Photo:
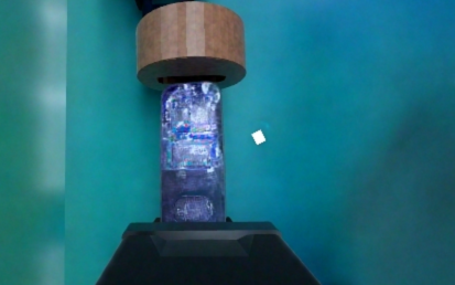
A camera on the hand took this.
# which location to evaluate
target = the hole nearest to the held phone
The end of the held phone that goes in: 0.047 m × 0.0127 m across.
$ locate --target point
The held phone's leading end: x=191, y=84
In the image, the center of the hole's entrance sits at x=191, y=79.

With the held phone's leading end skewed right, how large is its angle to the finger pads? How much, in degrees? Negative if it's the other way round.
0
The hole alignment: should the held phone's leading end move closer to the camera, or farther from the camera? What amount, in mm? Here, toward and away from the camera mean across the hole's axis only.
Unclear from this view: somewhere between 5.0 mm closer and 7.0 mm farther. I'd look again from closer, or from another side.
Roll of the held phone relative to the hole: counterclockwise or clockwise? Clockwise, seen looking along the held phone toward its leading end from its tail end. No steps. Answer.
counterclockwise
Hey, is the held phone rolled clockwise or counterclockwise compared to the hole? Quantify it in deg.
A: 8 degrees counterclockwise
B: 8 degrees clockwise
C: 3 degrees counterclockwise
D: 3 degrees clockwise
A
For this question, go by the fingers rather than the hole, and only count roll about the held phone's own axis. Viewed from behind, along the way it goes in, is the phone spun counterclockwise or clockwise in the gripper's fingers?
counterclockwise
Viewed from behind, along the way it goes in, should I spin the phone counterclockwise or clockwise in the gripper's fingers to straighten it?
clockwise
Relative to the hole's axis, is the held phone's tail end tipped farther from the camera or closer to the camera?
closer
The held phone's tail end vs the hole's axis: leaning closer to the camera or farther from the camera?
closer
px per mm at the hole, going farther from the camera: 0.4
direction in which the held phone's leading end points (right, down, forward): [-0.01, -0.99, 0.14]
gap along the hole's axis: 2.8 mm
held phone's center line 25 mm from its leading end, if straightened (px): x=191, y=116
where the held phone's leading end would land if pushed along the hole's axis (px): x=190, y=80
